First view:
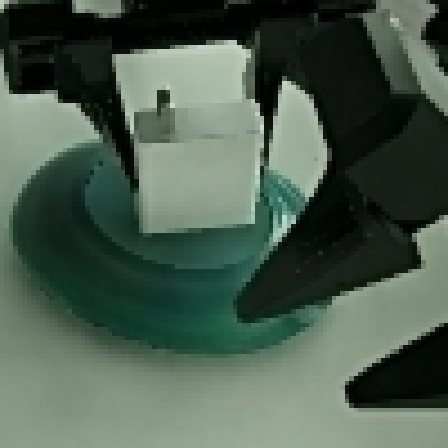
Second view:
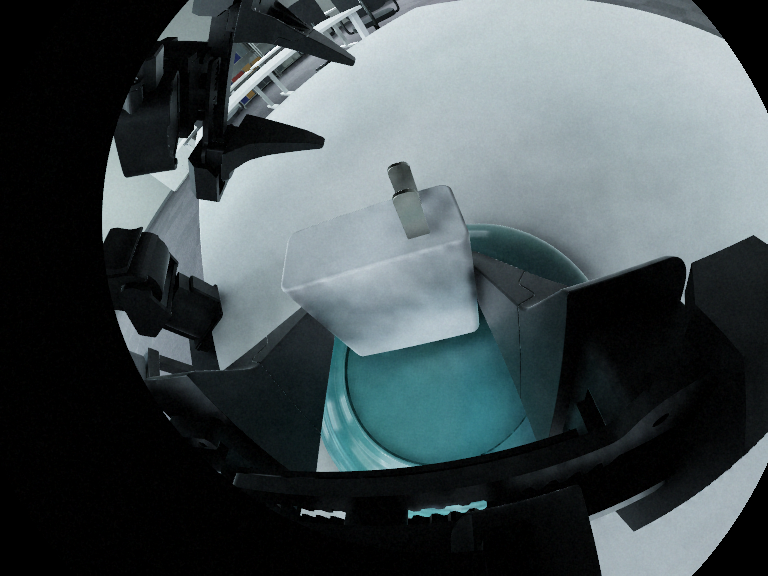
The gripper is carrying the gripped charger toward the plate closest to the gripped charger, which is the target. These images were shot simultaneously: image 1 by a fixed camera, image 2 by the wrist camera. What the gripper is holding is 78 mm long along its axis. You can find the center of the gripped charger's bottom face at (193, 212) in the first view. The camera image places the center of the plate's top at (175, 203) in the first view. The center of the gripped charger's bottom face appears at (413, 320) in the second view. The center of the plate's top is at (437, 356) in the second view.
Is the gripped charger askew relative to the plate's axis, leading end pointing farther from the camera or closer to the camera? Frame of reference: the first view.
Farther
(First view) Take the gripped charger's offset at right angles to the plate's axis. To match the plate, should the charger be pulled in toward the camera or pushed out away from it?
Pushed out
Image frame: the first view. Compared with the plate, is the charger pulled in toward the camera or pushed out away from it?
Pulled in
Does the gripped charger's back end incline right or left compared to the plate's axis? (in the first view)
Left
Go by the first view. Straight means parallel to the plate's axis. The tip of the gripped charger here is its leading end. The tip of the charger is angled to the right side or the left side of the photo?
It is angled to the right side.
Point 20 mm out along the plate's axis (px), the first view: (182, 175)
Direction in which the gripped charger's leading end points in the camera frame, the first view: [0.12, 0.66, 0.74]
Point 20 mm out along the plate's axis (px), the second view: (421, 346)
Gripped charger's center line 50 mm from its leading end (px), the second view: (377, 257)
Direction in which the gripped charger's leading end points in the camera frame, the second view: [0.32, 0.51, 0.80]
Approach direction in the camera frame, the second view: [0.48, 0.40, 0.78]
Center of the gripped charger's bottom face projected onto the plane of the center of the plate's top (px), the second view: (420, 326)
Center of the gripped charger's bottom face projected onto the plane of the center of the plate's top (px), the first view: (190, 225)
